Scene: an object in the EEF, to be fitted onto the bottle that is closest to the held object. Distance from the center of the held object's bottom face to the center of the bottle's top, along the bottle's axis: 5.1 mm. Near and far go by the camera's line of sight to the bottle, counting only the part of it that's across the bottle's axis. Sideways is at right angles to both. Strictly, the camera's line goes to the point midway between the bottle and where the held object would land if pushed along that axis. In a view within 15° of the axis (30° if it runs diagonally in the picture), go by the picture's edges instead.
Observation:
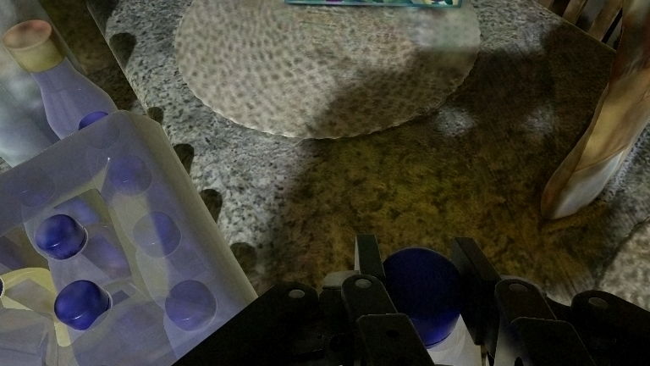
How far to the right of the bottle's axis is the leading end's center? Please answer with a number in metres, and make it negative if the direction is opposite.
-0.0069
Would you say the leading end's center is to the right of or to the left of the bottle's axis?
Left
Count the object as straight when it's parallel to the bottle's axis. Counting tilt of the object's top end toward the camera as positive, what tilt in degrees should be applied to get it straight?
7.1°
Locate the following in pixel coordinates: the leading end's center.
(413, 308)
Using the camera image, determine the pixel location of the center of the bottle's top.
(431, 314)
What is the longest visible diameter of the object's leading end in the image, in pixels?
87 px
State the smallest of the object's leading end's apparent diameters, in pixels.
76 px
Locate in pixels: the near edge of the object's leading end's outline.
(396, 345)
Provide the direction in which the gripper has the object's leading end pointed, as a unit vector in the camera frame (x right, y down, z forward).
[0.01, 0.67, 0.75]
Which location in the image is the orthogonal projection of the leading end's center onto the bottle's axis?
(433, 310)
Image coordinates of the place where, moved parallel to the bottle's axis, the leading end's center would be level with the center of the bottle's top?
(411, 312)
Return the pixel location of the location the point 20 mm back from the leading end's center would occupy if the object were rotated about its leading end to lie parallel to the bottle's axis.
(420, 288)
